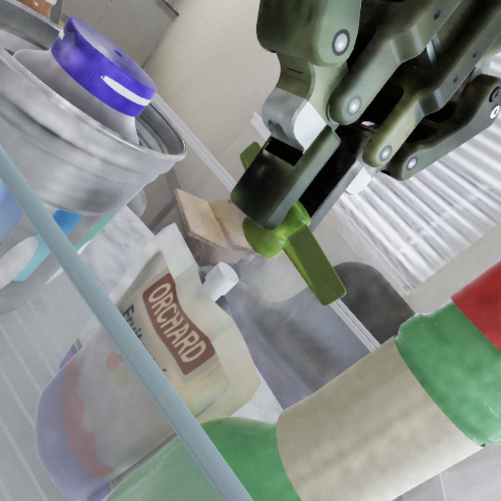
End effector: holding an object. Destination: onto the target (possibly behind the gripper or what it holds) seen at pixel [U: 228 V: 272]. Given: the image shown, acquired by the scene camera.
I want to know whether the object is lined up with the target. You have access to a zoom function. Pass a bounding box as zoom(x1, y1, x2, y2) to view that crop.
zoom(190, 160, 320, 290)
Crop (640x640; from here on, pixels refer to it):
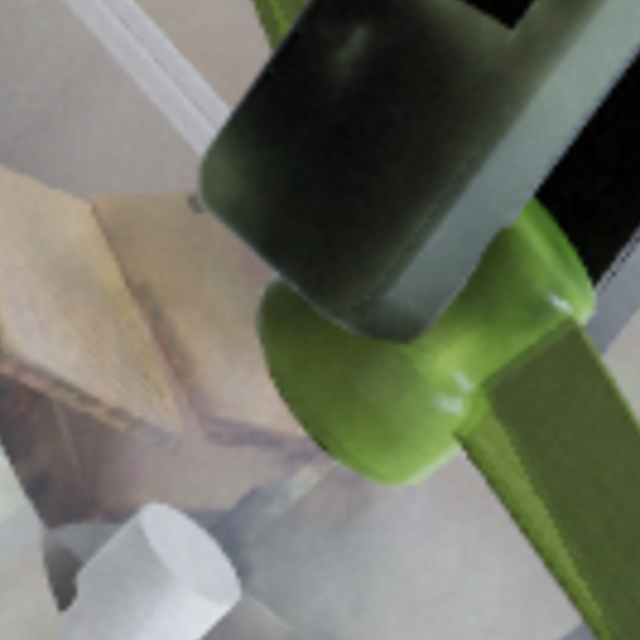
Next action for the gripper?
Swing the object's back end 7° toward the top of the picture and 5° away from the viewer, pivoting on its leading end. Move the object 1.4 mm toward the bottom of the picture and 3.7 mm toward the viewer. Then slide it straight on.
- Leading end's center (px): [321, 399]
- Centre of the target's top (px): [191, 553]
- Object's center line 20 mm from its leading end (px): [537, 236]
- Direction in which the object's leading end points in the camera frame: [-0.74, 0.55, 0.39]
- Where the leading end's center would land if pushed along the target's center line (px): [192, 527]
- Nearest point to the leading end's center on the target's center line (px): [323, 423]
